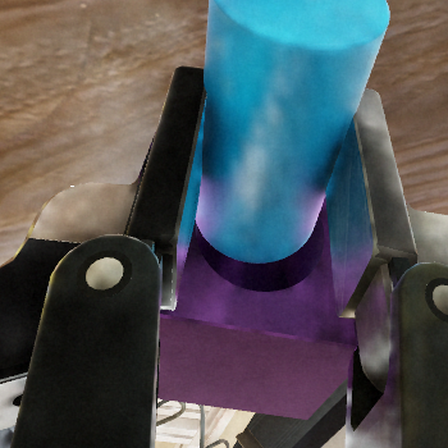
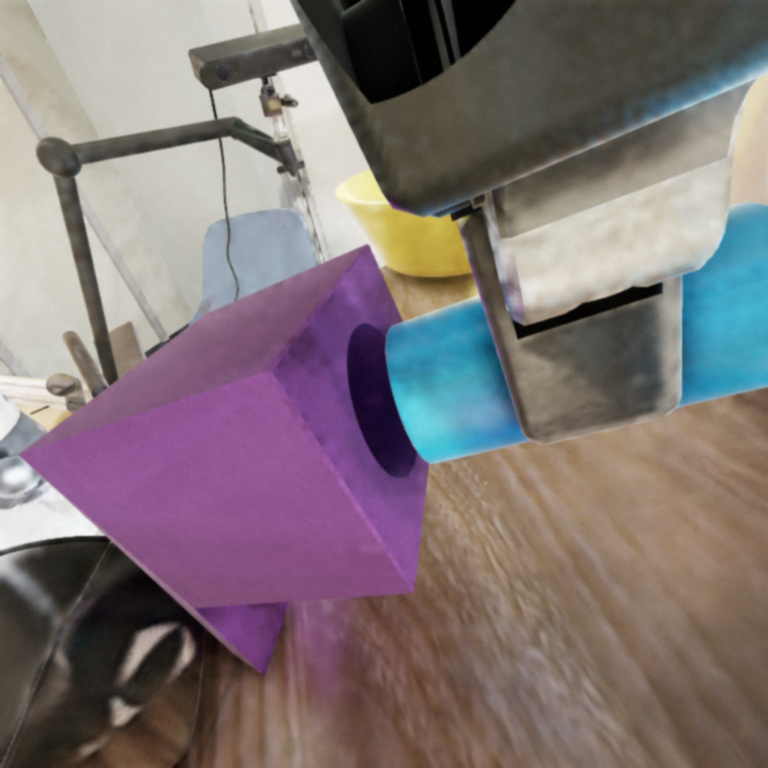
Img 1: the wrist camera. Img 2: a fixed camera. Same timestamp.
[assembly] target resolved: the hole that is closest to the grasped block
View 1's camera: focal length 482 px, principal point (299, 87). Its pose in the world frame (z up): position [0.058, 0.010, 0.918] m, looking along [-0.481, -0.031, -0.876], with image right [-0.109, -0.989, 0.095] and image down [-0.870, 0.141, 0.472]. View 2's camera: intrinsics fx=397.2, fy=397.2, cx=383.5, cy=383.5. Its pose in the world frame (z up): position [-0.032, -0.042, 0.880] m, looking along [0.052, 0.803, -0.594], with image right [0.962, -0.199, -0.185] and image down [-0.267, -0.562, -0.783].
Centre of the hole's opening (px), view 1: (261, 227)
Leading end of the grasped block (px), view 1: (255, 207)
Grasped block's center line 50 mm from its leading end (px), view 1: (292, 40)
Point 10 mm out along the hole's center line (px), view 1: (270, 204)
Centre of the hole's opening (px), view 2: (387, 398)
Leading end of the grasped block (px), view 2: (413, 394)
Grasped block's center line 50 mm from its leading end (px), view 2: (691, 313)
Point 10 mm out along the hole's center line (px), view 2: (433, 386)
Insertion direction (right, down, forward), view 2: [-0.90, 0.25, 0.36]
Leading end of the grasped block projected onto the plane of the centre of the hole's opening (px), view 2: (393, 399)
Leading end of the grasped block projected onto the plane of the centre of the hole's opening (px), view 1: (252, 218)
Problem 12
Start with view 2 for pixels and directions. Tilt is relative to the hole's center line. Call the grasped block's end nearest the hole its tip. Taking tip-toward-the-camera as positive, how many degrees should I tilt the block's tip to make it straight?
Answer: -4 degrees
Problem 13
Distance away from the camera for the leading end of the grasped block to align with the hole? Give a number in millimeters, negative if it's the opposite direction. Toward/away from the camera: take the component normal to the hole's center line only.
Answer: -3
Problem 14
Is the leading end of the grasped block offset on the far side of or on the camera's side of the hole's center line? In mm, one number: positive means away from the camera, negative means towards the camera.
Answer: 3
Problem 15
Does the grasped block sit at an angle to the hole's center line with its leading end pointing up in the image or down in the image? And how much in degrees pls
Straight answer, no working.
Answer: Down, 1°
